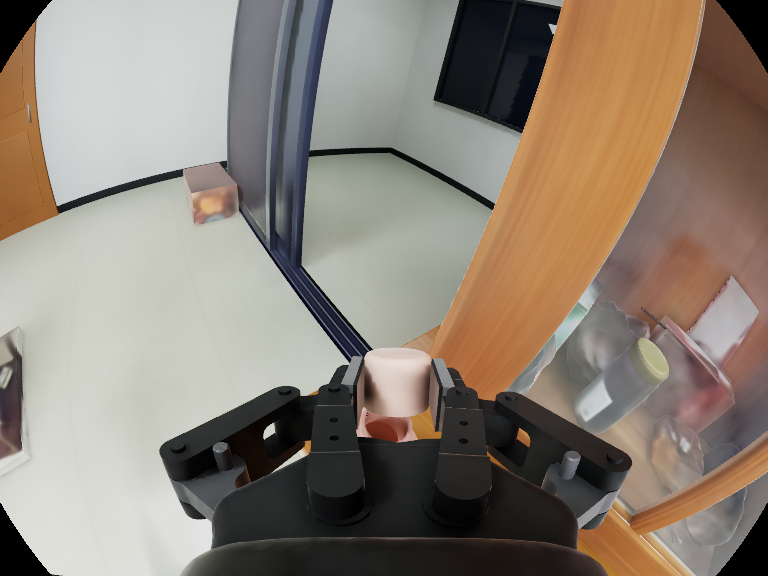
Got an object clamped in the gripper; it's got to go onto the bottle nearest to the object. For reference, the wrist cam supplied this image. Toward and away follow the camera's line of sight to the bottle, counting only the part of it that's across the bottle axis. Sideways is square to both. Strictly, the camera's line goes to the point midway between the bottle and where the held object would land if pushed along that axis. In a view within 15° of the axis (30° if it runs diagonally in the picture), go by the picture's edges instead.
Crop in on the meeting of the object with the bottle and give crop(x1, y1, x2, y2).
crop(320, 330, 490, 500)
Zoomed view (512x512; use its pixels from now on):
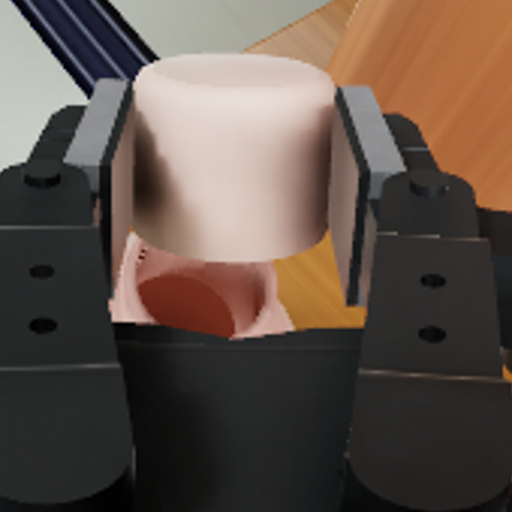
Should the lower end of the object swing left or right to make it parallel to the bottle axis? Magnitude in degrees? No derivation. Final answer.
left, 23°
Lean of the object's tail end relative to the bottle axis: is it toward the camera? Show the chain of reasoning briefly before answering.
If it were straight, the object would be seen about 31° from end-on
It's seen about 68° from end-on
Its tail end leans 68 - 31 = 37° away from the camera, so its lower end points toward the camera
So: no
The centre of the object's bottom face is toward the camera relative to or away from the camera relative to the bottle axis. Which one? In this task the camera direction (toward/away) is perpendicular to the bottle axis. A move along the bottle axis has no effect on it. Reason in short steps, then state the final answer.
Lower end at [229, 223], bottle at [202, 279]
Gap along the axis ≈ 21.2 mm
Pushed straight on, it lands at [203, 272]
Its miss has a component of 6.8 px away from the camera
Scale that way ≈ 4.58 px/mm
Offset = 6.8 / 4.58 = 1.5 mm
So: away
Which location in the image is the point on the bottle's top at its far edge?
[233, 220]
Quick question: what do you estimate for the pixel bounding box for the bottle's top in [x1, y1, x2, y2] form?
[124, 212, 278, 351]
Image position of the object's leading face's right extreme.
[327, 231]
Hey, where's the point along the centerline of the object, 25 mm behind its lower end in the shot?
[234, 84]
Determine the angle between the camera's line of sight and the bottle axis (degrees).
27°
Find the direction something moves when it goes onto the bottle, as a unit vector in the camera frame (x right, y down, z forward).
[-0.20, 0.75, 0.64]
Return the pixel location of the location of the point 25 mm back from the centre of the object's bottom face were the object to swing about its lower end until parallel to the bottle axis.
[267, 148]
